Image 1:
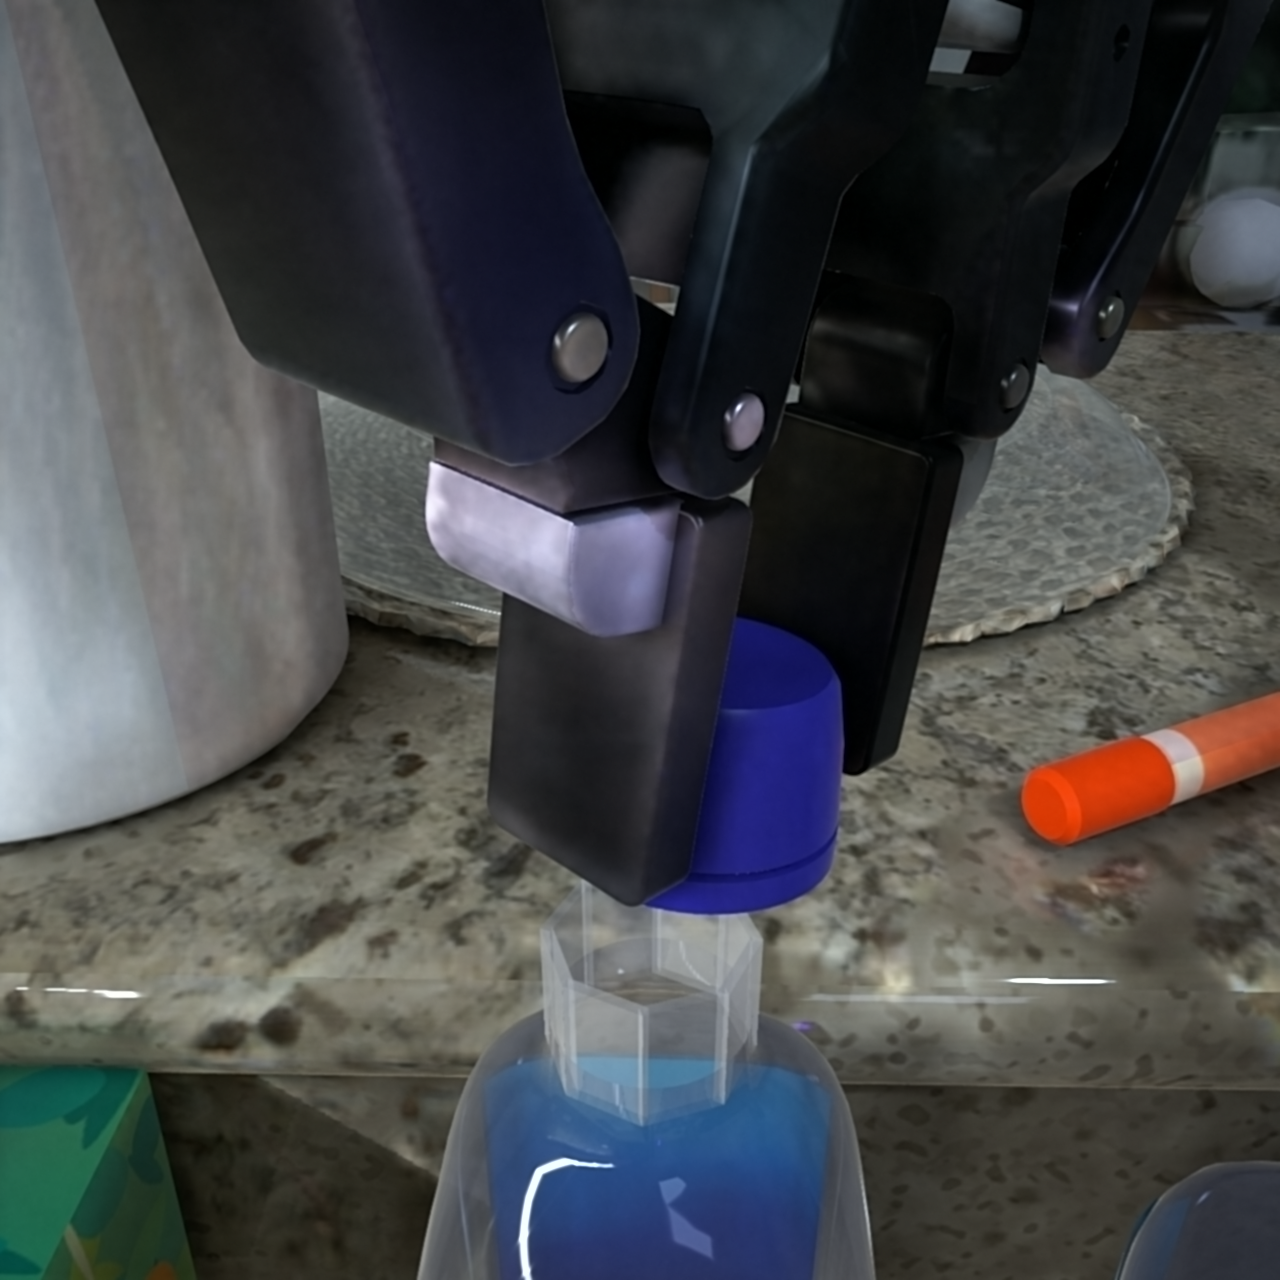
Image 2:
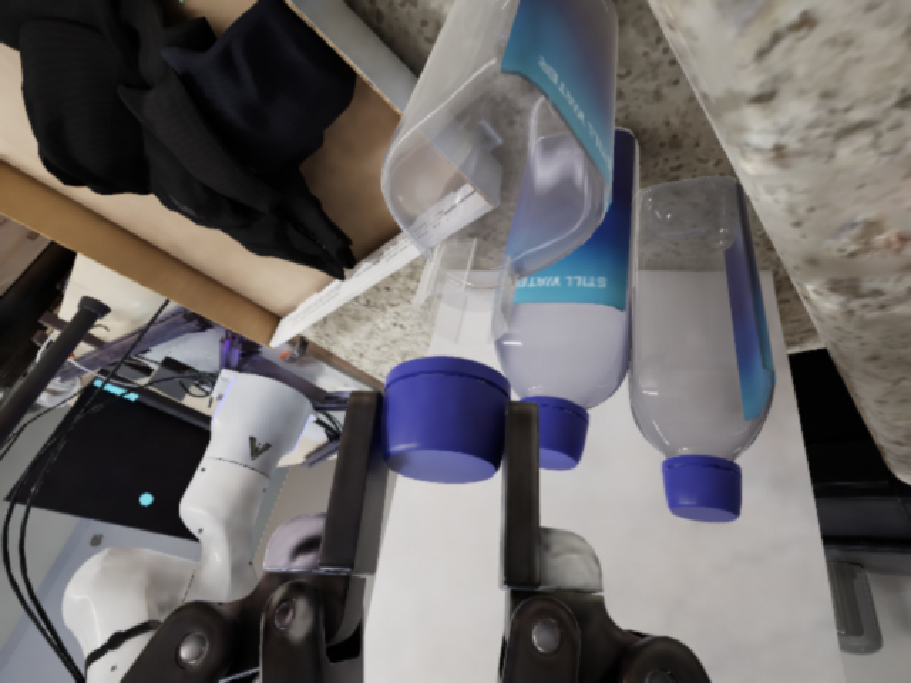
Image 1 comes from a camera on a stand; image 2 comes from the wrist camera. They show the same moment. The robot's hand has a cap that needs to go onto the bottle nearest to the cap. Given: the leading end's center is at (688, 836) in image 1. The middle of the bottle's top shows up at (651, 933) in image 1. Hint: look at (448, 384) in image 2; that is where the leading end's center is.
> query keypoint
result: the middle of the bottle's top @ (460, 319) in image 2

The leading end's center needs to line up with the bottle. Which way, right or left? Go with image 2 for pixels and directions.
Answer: Left
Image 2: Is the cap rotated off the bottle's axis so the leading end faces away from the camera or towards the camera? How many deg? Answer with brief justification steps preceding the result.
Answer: If it were straight, the cap would be seen about 64° from end-on
It's seen about 63° from end-on
Its rear end leans 64 - 63 = 1° towards the camera, so its leading end points away from the camera
Answer: Away, 1°
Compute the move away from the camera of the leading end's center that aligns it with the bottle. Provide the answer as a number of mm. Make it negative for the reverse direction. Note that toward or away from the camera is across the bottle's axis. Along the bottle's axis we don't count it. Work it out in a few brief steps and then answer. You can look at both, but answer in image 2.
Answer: Image 2: leading end at (448, 384), bottle at (460, 319)
Image 1: leading end at (688, 836), bottle at (651, 933)
Let g be the gap along the axis, d the offset away from image 2's camera, and s the offset to the right in image 2
s ≈ 1.0 mm
In image 2 it looks 16.7 mm out along the axis: 0.83 g + 0.56 d = 16.7
In image 1 it looks 10.3 mm out along the axis: 0.75 g - 0.52 d + 0.41 s = 10.3
Solving: g = 16.7 mm, d = 5.1 mm
Answer: -5.1
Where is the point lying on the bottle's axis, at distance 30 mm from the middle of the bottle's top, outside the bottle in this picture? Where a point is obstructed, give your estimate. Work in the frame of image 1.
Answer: (653, 716)
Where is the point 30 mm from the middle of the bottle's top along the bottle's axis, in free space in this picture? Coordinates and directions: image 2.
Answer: (434, 425)
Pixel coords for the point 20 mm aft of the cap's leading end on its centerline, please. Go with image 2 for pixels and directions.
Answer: (441, 462)
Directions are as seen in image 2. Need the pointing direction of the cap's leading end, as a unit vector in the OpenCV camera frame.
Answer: [0.07, -0.84, 0.53]
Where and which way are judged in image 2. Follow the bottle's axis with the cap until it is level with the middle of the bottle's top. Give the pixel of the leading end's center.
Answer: (461, 330)
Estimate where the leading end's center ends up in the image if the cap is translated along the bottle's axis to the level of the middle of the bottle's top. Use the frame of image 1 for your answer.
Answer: (685, 953)
